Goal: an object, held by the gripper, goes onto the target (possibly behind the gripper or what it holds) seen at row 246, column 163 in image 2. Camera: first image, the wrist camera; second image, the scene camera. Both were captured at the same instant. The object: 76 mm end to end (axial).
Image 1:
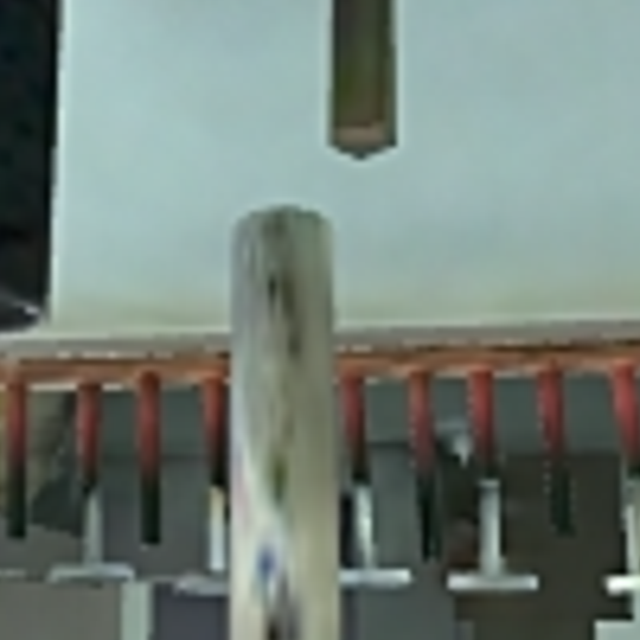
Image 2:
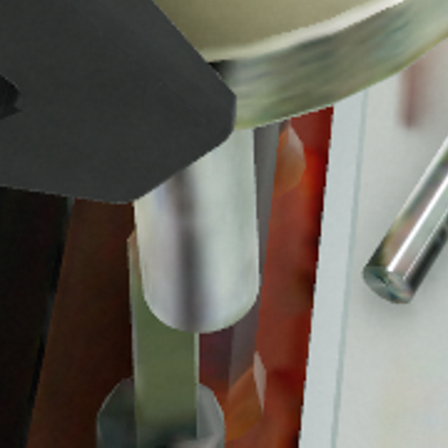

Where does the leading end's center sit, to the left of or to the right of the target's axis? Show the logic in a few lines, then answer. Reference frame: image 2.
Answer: Leading end at [201, 283], target at [163, 246]
Gap along the axis ≈ 8.3 mm
Pushed straight on, it lands at [197, 326]
Its miss has a component of 39.5 px to the right
Scale that way ≈ 9.06 px/mm
Offset = 39.5 / 9.06 = 4.4 mm
=> Right
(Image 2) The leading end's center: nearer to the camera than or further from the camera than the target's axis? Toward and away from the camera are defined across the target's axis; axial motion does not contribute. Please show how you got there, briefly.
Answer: Image 2: leading end at [201, 283], target at [163, 246]
Image 1: leading end at [283, 231], target at [363, 145]
Let g be the gap along the axis, d the offset away from image 2's camera, and s the offset to the right in image 2
s ≈ 4.4 mm
In image 2 it looks -3.7 mm out along the axis: 0.57 g + 0.82 d - 0.01 s = -3.7
In image 1 it looks 9.5 mm out along the axis: 0.9 g - 0.01 d + 0.44 s = 9.5
Solving: g = 8.3 mm, d = -10.2 mm
=> Nearer
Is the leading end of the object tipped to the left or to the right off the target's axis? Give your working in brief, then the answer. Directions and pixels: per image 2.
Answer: Leading end at [201, 283]
30 mm back along its center line: [187, 108]
If it were straight, that would be at [214, 109]
The difference has a component of 27.3 px to the left
At about 10.33 px/mm, that's 27.3 / 10.33 = 2.6 mm
Its tail end leans asin(2.6 / 30) = 5° that way, so its leading end points to the right
=> Right
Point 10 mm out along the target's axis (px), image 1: [365, 224]
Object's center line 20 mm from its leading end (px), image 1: [283, 385]
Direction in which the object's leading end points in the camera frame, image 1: [0.01, -0.96, 0.27]
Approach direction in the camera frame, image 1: [0.00, -0.98, 0.19]
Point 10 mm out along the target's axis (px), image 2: [166, 193]
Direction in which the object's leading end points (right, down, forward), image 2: [0.01, 0.67, 0.74]
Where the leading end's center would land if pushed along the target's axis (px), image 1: [282, 168]
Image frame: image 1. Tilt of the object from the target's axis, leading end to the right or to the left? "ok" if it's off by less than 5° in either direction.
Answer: ok
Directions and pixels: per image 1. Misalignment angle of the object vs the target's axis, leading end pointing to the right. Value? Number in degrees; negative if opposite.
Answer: 0
